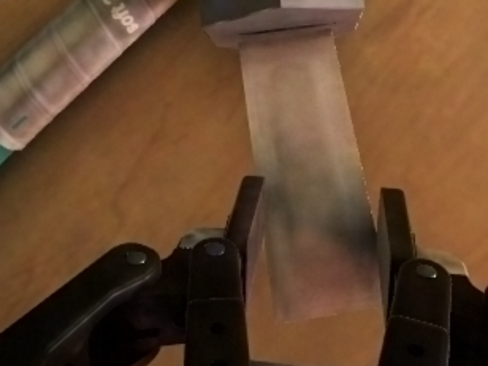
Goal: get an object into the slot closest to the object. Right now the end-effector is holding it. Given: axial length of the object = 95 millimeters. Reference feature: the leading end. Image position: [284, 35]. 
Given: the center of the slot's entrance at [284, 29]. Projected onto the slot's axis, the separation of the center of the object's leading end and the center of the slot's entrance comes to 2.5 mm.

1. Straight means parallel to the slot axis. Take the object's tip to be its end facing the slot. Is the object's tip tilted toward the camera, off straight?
No.
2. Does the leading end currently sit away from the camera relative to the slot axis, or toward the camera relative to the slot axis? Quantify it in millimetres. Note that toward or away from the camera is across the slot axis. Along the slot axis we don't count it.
Can't tell exactly from this view: somewhere between 2 mm toward and 10 mm away. I'd look again from closer, or from another side.
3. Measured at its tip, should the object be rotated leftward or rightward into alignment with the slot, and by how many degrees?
Rightward, 3°
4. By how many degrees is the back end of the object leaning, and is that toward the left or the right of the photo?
3°, toward the right.
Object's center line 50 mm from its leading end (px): [307, 165]
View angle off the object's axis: 63 degrees
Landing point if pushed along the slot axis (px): [283, 29]
